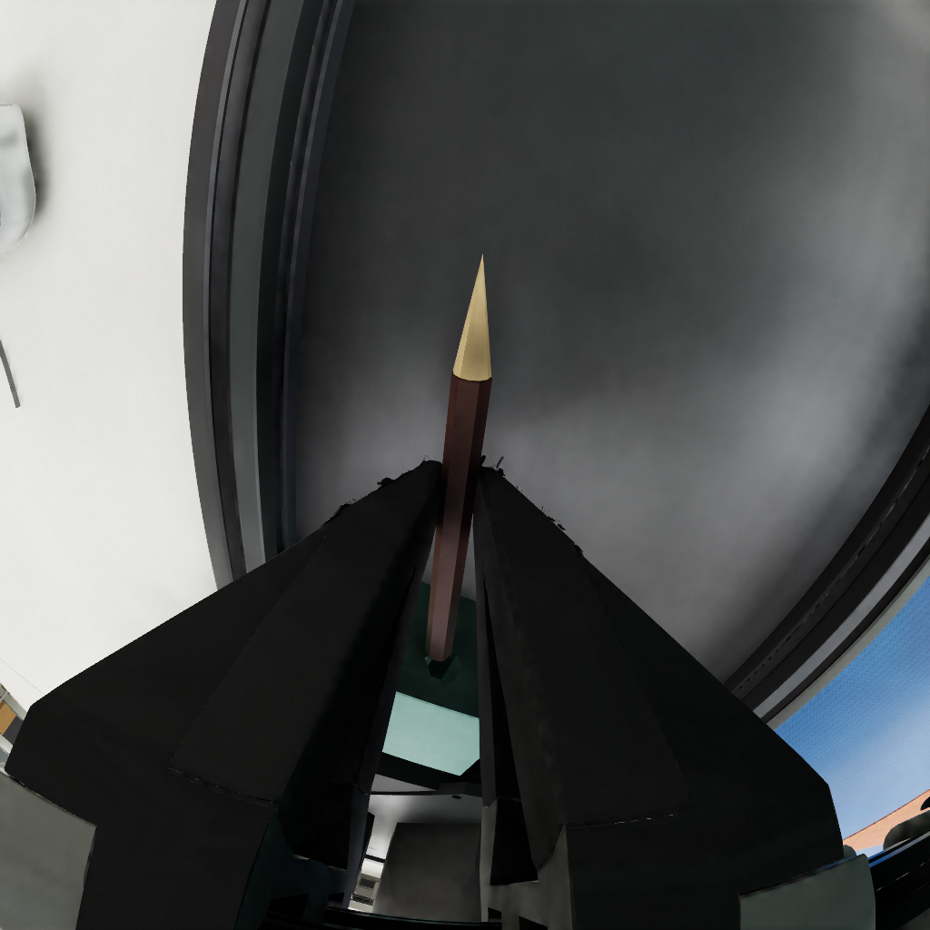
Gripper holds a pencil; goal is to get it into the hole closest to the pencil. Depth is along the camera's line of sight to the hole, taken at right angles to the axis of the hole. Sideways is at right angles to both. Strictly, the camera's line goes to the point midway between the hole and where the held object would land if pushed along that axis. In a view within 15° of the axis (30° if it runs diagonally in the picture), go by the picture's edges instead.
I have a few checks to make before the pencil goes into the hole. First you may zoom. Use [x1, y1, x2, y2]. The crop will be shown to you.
[380, 570, 520, 710]
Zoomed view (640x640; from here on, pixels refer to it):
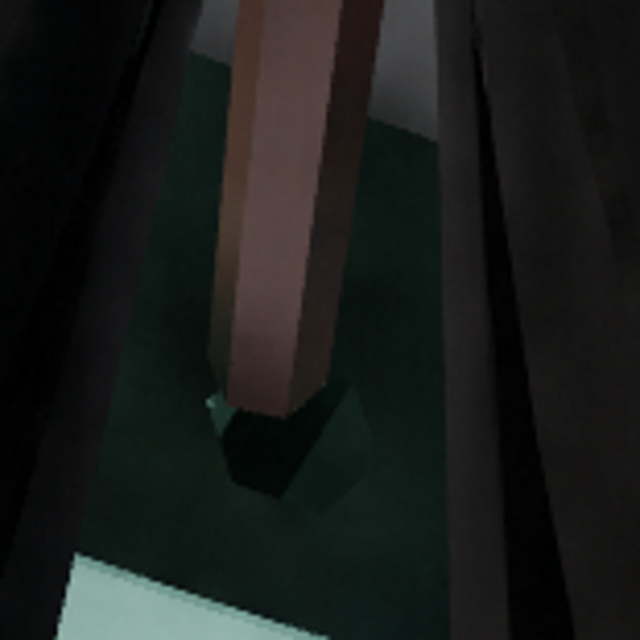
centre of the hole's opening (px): (294, 431)
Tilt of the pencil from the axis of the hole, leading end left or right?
right
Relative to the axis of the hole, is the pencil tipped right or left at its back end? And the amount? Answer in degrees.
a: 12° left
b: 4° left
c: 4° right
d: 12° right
a
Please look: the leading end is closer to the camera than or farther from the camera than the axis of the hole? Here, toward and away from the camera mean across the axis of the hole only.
farther
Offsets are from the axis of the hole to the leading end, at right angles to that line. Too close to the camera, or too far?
Too far.
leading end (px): (266, 374)
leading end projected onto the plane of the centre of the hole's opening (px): (263, 380)
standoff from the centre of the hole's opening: 0.7 mm
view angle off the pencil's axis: 36°
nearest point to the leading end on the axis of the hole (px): (297, 426)
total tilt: 12°
